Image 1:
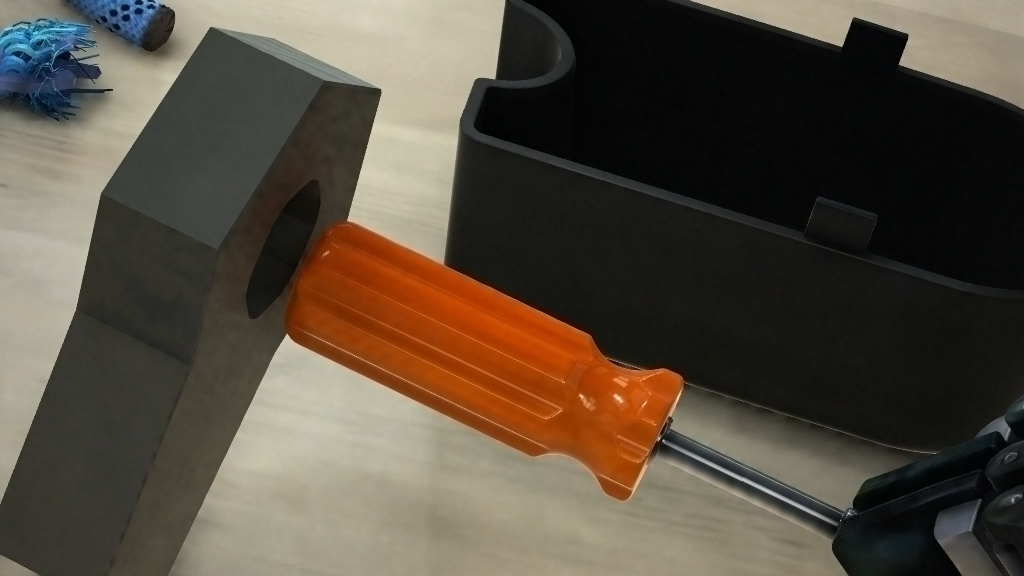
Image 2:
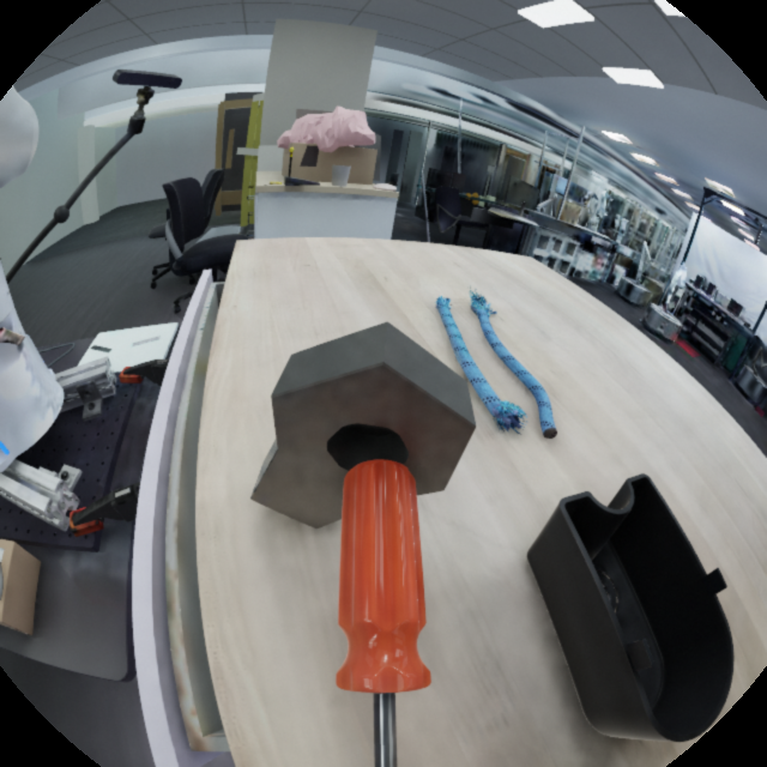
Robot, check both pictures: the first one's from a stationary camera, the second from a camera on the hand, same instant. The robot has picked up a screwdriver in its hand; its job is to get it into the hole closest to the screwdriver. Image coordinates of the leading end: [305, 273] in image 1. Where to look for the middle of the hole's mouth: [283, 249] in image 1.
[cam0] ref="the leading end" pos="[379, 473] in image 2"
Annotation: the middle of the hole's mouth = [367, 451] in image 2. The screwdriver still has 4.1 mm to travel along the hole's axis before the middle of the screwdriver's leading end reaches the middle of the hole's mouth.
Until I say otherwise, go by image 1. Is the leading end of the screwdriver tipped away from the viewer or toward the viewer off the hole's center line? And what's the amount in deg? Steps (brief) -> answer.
If it were straight, the screwdriver would be seen about 75° from end-on
It's seen about 82° from end-on
Its rear end leans 82 - 75 = 7° away from the viewer, so its leading end points toward the viewer
Answer: 7° toward

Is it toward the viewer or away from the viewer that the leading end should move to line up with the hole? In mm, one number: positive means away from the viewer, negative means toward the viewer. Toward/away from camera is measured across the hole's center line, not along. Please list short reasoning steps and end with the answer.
Image 1: leading end at [305, 273], hole at [283, 249]
Image 2: leading end at [379, 473], hole at [367, 451]
Let g be the gap along the axis, d the offset away from image 1's camera, and s the offset downward in image 1
s ≈ 2.6 mm
In image 1 it looks 6.6 mm out along the axis: 0.97 g + 0.26 d = 6.6
In image 2 it looks 6.1 mm across the axis (right is positive): 0.77 d - 0.64 s = 6.1
Solving: g = 4.1 mm, d = 10.1 mm
Answer: -10.1
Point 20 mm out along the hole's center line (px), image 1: [364, 288]
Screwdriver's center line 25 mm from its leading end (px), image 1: [407, 322]
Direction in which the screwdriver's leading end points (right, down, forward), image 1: [-0.90, -0.43, 0.09]
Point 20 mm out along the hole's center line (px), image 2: [362, 493]
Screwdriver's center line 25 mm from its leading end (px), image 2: [380, 528]
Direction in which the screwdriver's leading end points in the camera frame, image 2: [-0.02, -0.68, 0.73]
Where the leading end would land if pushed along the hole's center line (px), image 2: [380, 465]
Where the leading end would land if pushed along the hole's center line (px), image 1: [289, 265]
